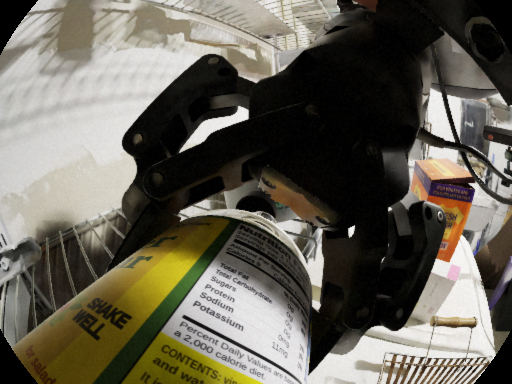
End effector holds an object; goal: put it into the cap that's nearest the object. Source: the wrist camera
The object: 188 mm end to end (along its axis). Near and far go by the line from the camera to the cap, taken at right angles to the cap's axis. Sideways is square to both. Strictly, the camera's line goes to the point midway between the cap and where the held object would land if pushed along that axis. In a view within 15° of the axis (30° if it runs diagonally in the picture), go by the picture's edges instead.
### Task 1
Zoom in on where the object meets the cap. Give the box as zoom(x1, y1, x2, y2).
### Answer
zoom(160, 160, 330, 330)
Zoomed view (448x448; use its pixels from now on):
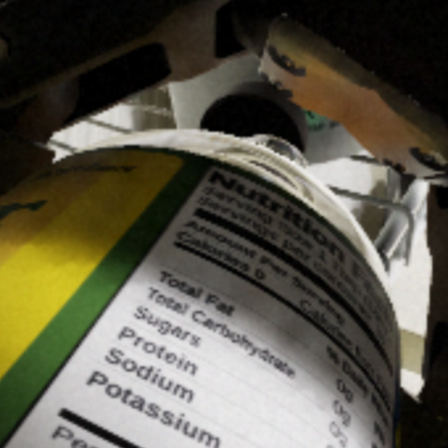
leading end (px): [266, 177]
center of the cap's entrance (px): [249, 144]
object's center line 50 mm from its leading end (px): [208, 284]
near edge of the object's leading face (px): [288, 140]
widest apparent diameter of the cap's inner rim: 99 px
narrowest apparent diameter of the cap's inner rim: 83 px
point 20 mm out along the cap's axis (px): [224, 181]
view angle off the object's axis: 27°
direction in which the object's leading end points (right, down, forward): [0.24, -0.25, 0.94]
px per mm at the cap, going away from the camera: 3.1
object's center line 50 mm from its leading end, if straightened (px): [196, 304]
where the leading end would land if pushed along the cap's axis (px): [270, 168]
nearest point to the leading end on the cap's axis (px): [243, 152]
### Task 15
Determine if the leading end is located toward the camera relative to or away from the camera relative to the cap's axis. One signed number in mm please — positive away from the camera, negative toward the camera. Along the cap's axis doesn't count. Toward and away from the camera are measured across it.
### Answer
+3.2
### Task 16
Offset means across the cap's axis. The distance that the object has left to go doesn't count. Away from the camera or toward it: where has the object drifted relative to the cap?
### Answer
Away from it
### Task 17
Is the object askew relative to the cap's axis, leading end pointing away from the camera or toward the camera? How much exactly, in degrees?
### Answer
away, 7°
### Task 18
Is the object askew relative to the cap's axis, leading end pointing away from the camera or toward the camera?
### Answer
away
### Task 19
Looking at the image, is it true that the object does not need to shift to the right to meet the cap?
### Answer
Yes
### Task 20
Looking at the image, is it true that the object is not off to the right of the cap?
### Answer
No
